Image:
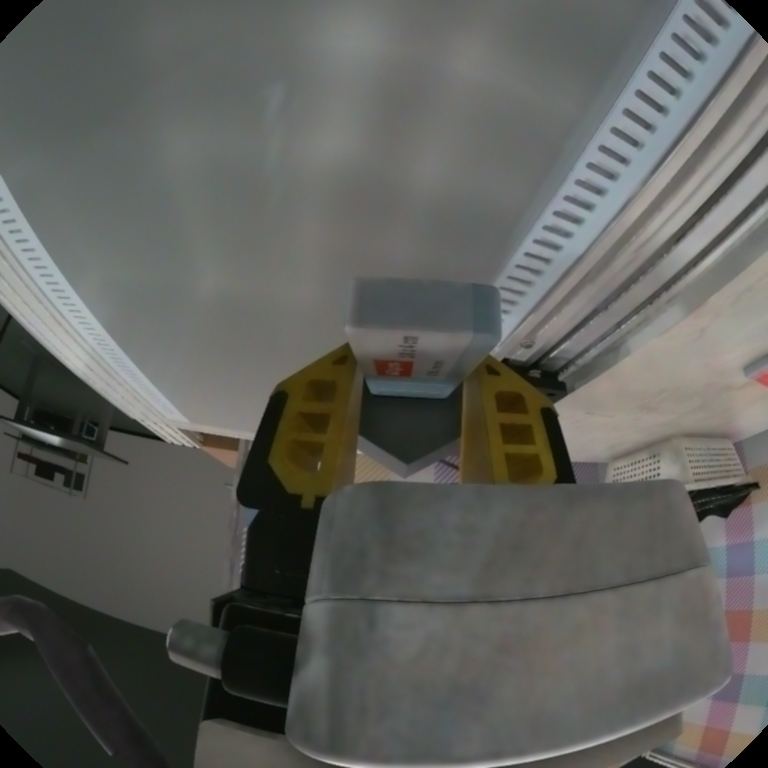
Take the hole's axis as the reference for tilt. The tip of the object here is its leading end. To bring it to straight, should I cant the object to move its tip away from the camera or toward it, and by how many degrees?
Tip toward the camera, 14°
